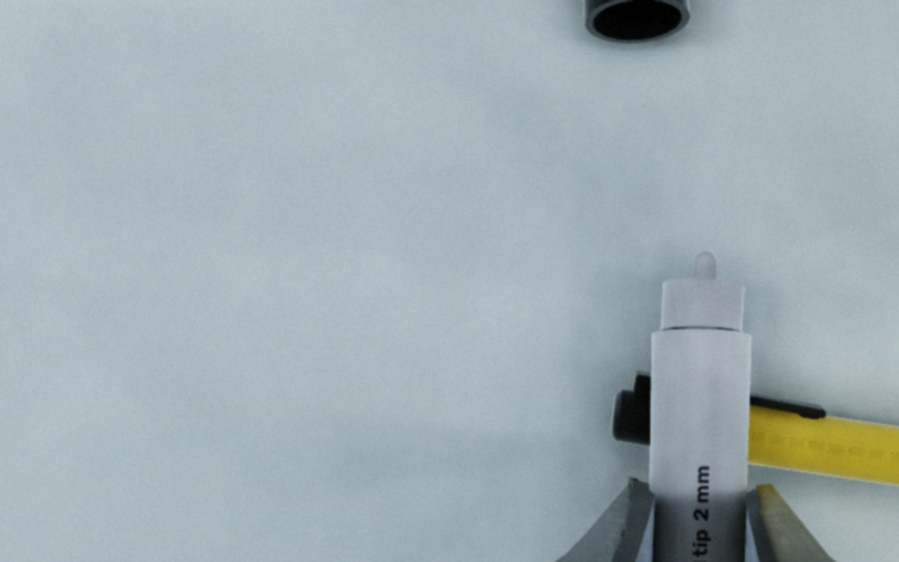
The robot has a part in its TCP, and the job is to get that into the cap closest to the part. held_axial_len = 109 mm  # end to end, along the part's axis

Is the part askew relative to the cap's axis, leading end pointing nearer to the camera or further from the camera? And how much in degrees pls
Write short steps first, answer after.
If it were straight, the part would be seen about 80° from end-on
It's seen about 78° from end-on
Its back end leans 80 - 78 = 2° nearer to the camera, so its leading end points further from the camera
Final answer: Further, 2°
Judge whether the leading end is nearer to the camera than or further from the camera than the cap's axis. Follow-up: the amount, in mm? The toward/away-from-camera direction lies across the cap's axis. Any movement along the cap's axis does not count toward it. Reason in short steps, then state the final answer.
Leading end at (705, 251), cap at (637, 20)
Gap along the axis ≈ 37.0 mm
Pushed straight in, it lands at (684, 4)
Its miss has a component of 11.6 px nearer to the camera
Scale that way ≈ 2.9 px/mm
Offset = 11.6 / 2.9 = 4.0 mm
Final answer: Nearer, 4.0 mm
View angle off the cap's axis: 67°
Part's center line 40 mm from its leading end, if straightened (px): (727, 504)
